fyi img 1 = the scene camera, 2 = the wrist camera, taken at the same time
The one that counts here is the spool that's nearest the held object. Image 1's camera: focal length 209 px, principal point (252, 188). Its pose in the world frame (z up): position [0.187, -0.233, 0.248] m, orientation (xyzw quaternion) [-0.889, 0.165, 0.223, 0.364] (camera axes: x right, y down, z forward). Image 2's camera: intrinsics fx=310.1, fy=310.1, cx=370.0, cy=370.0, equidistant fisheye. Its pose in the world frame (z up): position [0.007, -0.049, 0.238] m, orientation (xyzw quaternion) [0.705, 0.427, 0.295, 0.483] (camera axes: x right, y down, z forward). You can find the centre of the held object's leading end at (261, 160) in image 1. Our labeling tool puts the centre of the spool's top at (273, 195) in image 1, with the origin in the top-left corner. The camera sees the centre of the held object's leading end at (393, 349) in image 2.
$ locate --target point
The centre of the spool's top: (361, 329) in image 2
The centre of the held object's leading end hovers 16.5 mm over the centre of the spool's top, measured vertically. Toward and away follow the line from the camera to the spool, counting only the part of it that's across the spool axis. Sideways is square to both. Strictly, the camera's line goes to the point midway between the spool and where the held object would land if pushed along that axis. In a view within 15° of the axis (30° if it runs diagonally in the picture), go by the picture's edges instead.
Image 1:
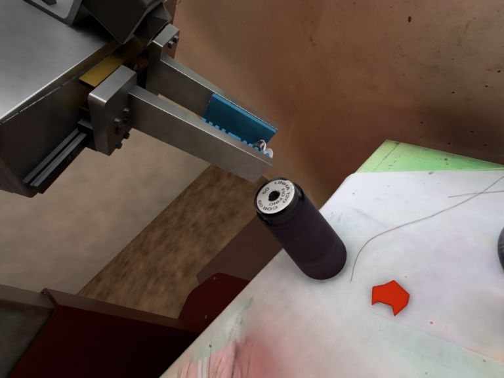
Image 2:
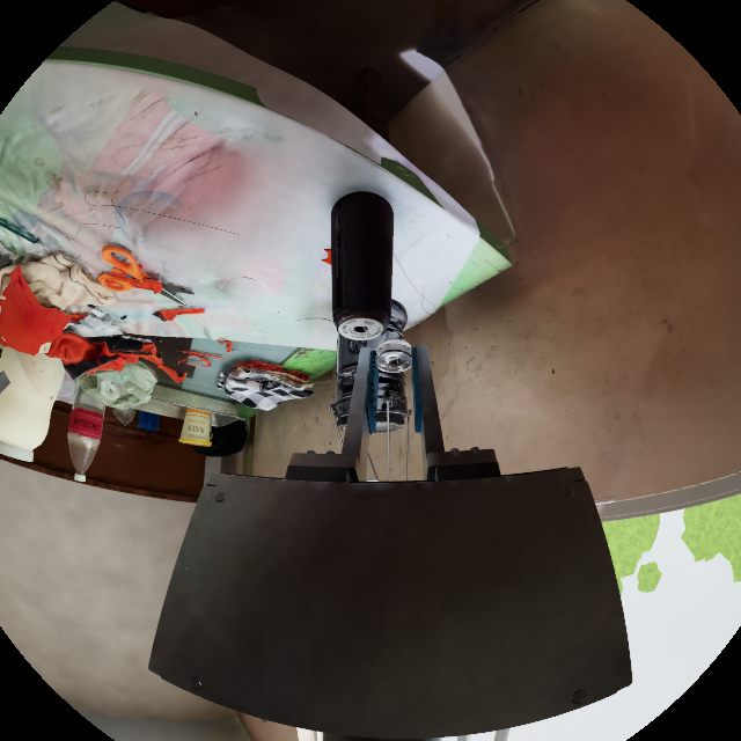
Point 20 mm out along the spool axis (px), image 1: (259, 177)
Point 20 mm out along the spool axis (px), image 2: (361, 358)
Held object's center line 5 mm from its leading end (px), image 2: (393, 355)
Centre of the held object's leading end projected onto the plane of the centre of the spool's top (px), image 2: (392, 324)
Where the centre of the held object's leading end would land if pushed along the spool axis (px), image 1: (272, 175)
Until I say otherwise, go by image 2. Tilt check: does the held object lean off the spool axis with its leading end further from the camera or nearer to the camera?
Further
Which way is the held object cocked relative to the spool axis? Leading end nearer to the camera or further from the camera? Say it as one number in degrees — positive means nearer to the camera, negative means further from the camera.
-11.9
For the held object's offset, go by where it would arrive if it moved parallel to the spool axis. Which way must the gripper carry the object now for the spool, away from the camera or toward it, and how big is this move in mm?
Away from the camera, 5 mm.
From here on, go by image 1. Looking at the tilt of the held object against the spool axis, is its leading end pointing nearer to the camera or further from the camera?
Nearer
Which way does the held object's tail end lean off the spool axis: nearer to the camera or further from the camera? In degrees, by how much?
Further, 7.1°
